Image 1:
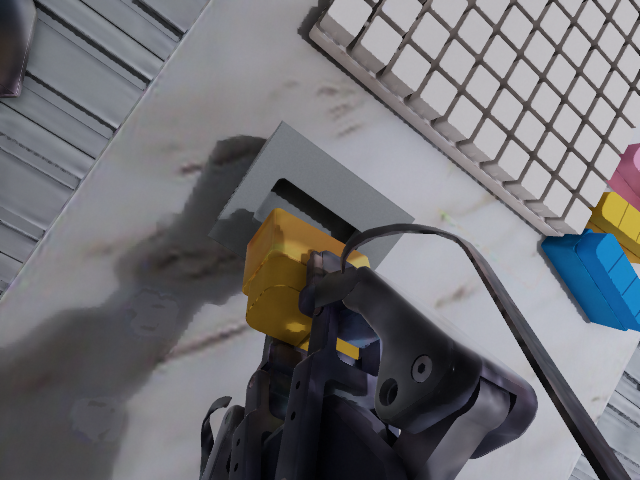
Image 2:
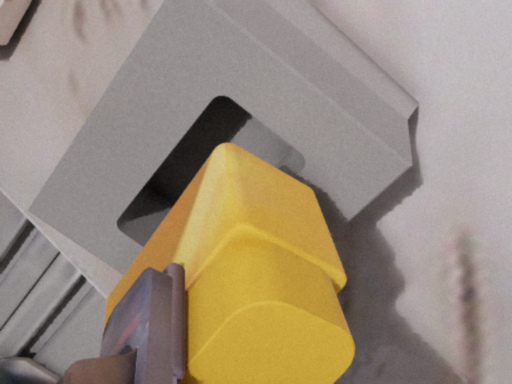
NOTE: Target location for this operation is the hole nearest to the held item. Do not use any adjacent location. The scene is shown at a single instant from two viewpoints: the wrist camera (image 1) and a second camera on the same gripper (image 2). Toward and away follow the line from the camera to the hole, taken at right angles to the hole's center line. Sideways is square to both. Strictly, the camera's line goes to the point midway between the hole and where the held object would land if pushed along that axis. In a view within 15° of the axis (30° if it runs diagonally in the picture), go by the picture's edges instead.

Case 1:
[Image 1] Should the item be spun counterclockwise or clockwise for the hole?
Clockwise
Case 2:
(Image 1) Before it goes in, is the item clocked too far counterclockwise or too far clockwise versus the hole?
counterclockwise
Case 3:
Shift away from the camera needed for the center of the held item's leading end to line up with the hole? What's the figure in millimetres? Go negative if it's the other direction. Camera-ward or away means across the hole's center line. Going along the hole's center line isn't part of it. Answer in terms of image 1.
-7.5
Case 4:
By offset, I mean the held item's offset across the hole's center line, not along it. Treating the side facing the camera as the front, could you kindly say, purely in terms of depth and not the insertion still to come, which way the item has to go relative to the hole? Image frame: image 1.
Toward the front
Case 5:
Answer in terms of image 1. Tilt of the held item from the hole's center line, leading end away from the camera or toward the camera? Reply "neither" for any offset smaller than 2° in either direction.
toward
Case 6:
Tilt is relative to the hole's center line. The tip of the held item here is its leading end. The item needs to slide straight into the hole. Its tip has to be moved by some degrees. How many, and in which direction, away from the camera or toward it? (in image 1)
18 degrees, away from the camera.
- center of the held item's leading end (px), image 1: (309, 253)
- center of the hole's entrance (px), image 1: (309, 228)
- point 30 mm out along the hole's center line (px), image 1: (310, 242)
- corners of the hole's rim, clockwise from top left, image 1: (280, 175), (367, 236), (335, 277), (249, 221)
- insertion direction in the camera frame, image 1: [-0.06, -0.28, 0.96]
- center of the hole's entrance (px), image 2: (204, 195)
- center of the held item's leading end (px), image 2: (207, 250)
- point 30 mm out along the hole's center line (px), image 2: (178, 251)
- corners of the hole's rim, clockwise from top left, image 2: (219, 90), (310, 161), (192, 280), (112, 225)
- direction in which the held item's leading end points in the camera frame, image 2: [-0.13, -0.51, 0.85]
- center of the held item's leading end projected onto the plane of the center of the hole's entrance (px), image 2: (227, 200)
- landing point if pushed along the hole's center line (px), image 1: (307, 240)
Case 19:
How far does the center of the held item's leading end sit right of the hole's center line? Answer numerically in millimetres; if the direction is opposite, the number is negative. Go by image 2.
7.5
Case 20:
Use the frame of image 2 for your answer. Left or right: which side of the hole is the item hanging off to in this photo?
right
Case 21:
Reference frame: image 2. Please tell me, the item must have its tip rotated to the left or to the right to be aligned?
To the right.
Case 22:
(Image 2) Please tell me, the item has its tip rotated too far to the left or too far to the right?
Too far to the left.
